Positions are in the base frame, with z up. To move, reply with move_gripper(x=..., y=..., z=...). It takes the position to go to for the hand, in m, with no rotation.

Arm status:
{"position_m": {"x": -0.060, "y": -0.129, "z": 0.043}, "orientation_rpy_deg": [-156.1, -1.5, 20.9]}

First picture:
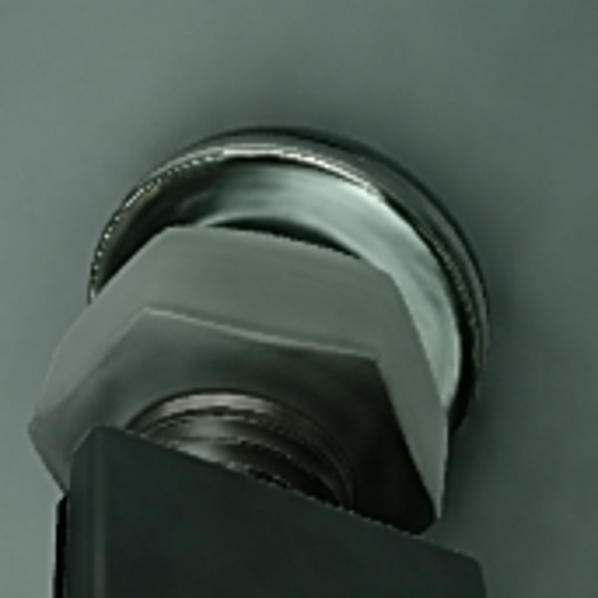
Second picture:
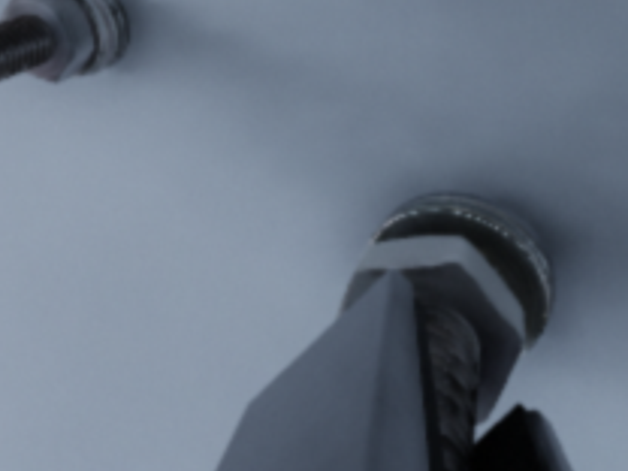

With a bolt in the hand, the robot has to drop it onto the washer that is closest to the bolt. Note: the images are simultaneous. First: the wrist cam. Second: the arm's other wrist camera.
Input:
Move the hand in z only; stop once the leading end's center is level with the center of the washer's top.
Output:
move_gripper(x=-0.060, y=-0.129, z=0.034)

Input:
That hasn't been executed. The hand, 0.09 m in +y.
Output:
move_gripper(x=-0.060, y=-0.039, z=0.043)

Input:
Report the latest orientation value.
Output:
[-156.1, -1.5, 20.9]
